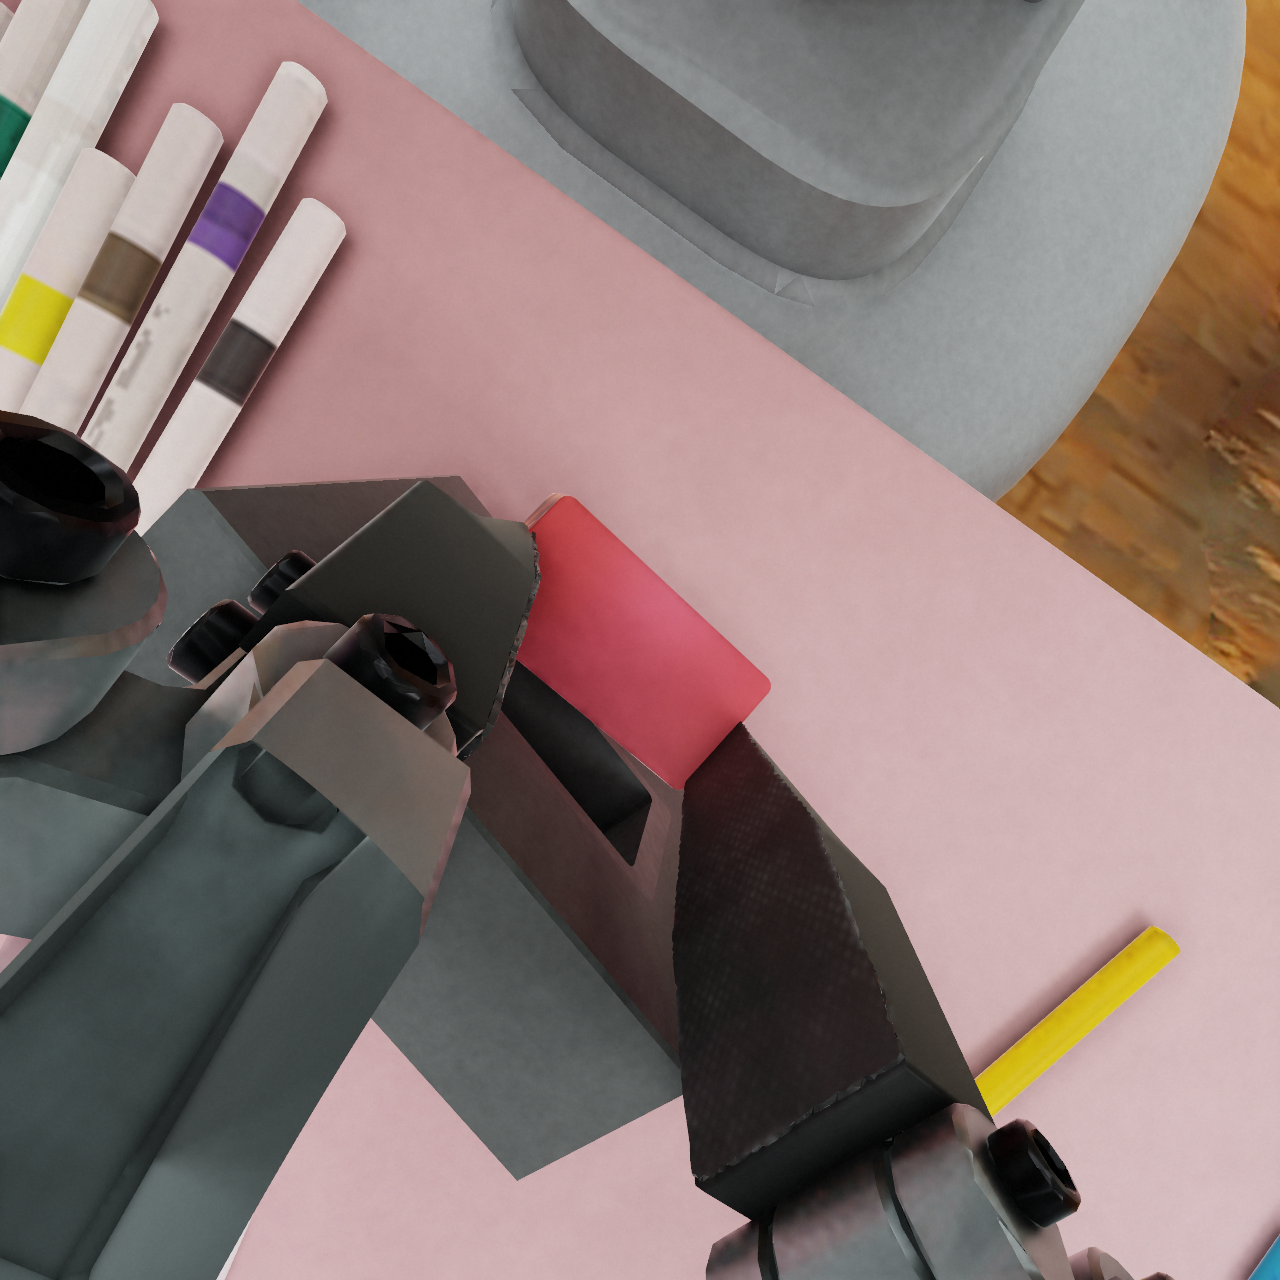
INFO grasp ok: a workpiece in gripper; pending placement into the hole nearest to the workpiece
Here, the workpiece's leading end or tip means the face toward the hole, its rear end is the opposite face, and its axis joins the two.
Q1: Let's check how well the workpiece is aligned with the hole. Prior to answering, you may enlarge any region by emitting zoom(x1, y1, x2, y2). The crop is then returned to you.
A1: zoom(240, 390, 830, 980)
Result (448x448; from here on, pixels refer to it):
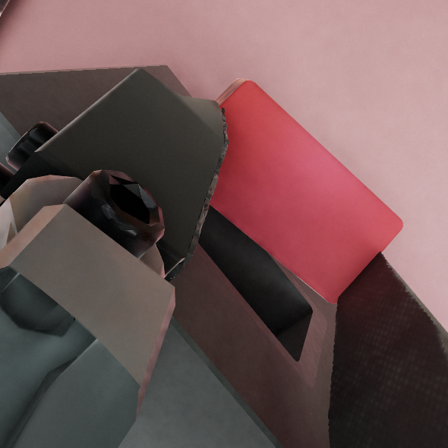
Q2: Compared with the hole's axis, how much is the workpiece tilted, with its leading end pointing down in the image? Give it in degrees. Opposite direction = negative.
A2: 11
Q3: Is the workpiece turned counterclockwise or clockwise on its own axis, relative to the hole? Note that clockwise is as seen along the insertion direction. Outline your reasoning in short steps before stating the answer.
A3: Across its leading end, its midline runs from (163, 159) to (324, 291)
Matched to the hole, that would run from (166, 156) to (328, 299)
So it's rolled about 13° counterclockwise
Answer: Counterclockwise
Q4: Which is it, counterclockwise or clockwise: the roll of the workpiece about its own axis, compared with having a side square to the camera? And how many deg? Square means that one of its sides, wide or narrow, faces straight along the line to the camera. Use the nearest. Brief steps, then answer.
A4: Across its leading end, its midline runs from (163, 159) to (324, 291)
Square to the camera, that would run from (167, 156) to (328, 300)
So it's rolled about 16° counterclockwise
Answer: 16° counterclockwise
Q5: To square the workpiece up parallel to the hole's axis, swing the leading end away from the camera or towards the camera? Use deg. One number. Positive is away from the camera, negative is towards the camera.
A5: 14
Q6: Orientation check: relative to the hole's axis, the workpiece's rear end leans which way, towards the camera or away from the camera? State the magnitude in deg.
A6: 14° away
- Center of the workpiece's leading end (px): (248, 229)
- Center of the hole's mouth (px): (232, 243)
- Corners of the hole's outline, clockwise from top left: (129, 159), (176, 140), (313, 309), (298, 364)
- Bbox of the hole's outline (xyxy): [129, 140, 313, 364]
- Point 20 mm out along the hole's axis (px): (316, 181)
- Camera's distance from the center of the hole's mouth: 10.4 cm
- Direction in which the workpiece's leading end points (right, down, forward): [-0.67, 0.74, 0.02]
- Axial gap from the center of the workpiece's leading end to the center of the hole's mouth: 4.3 mm
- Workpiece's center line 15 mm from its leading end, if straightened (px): (311, 182)
